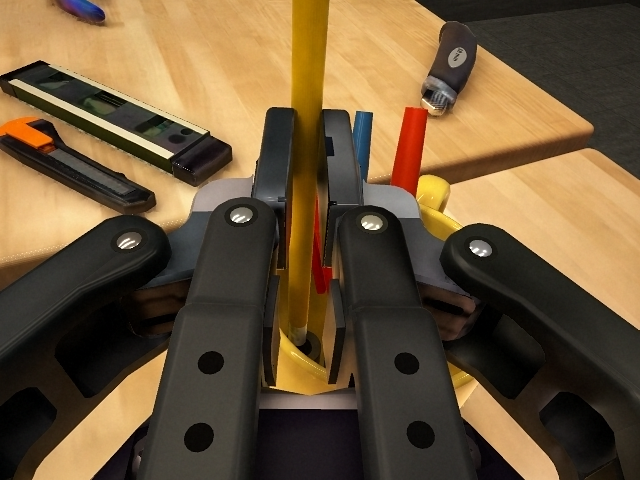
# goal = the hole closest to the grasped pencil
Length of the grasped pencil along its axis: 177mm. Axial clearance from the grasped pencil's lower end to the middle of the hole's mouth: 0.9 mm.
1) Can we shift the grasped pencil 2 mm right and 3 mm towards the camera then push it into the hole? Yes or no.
Yes. It's already straight, so go ahead.
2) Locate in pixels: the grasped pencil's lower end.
(296, 338)
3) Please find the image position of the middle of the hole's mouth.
(301, 346)
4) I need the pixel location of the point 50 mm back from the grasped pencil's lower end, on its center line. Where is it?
(300, 261)
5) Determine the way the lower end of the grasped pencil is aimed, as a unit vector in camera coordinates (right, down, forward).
[-0.06, 0.68, 0.73]
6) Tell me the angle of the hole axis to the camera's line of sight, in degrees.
30.4 degrees
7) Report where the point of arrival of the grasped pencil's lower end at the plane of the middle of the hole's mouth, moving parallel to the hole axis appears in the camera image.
(296, 339)
